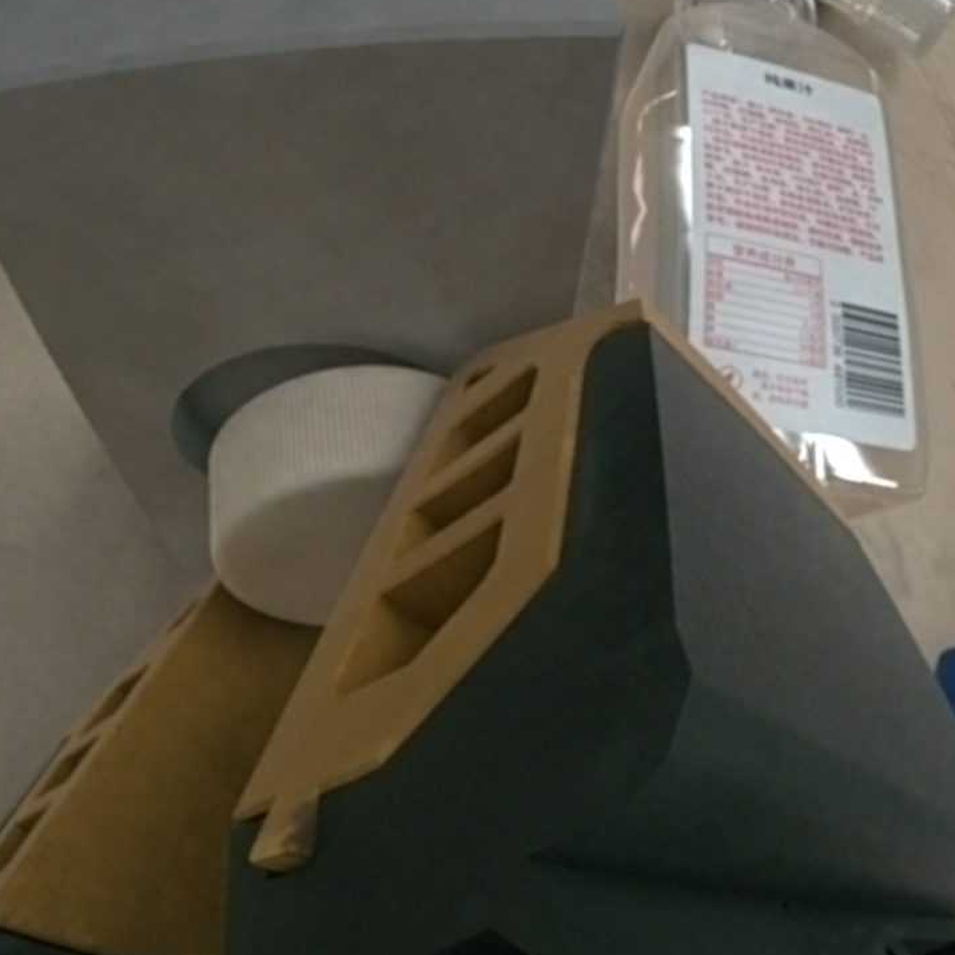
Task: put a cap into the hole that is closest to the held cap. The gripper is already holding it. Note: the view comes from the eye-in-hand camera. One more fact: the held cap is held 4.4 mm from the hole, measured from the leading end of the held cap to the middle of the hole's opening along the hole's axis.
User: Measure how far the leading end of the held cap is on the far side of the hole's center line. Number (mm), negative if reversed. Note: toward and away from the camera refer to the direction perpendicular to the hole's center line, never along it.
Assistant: 0.4

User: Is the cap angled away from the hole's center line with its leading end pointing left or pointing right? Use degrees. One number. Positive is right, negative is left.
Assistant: -3

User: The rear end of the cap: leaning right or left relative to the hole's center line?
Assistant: right

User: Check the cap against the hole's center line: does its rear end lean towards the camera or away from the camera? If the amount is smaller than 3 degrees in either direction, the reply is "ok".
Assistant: towards

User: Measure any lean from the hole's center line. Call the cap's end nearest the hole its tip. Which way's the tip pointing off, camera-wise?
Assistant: Away from the camera.
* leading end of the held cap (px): [357, 466]
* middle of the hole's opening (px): [317, 434]
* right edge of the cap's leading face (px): [500, 455]
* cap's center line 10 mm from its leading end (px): [365, 535]
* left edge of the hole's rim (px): [172, 437]
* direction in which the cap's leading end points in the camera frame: [-0.15, -0.73, 0.67]
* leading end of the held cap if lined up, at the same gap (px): [317, 465]
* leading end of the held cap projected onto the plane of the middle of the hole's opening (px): [355, 435]
